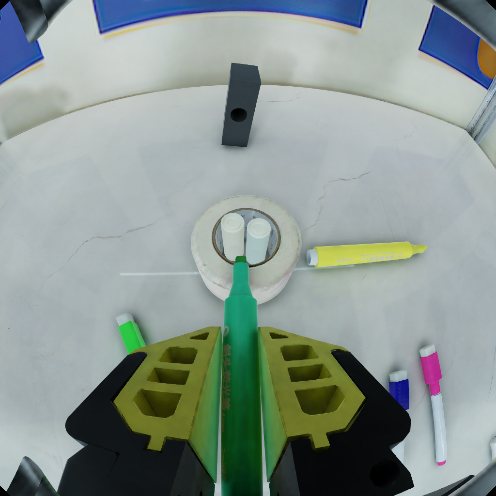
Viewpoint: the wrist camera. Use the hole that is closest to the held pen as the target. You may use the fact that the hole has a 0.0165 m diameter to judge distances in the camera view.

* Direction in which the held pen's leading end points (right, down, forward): [-0.01, -0.79, 0.62]
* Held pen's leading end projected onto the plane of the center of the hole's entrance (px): (238, 105)
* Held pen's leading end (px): (241, 255)
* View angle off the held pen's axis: 54 deg

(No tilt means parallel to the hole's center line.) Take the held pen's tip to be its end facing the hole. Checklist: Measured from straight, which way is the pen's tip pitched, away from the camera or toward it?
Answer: The tip is pitched 10° away from the camera.

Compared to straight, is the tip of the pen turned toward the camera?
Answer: No
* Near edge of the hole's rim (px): (238, 107)

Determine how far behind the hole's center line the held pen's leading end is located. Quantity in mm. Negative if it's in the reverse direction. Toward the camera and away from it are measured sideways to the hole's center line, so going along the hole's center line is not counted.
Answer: -11.1

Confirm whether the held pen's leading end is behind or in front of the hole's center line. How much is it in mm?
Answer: 11.1 mm in front
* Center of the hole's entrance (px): (238, 115)
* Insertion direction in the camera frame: [-0.03, -0.88, 0.47]
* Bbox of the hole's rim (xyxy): [230, 108, 247, 121]
